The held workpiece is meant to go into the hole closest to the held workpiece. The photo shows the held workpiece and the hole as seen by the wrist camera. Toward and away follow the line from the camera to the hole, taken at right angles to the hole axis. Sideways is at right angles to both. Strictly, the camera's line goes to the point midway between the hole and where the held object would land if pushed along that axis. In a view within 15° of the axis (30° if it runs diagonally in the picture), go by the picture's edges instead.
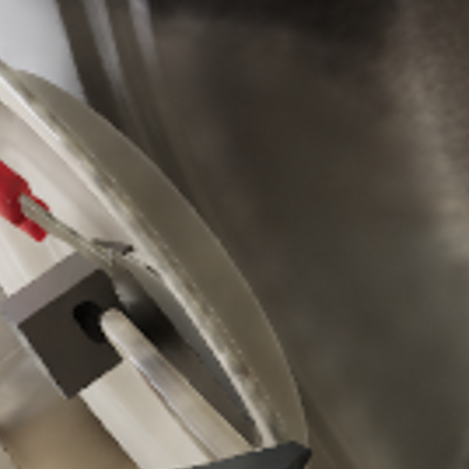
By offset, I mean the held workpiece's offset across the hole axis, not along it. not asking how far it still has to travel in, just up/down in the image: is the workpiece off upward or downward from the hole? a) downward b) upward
b

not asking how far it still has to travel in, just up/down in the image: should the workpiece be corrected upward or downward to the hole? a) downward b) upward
a

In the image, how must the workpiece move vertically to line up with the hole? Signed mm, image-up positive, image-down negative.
-2.0 mm

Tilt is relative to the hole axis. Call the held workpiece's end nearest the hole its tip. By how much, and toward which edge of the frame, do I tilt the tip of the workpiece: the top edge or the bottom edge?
8° toward the bottom edge
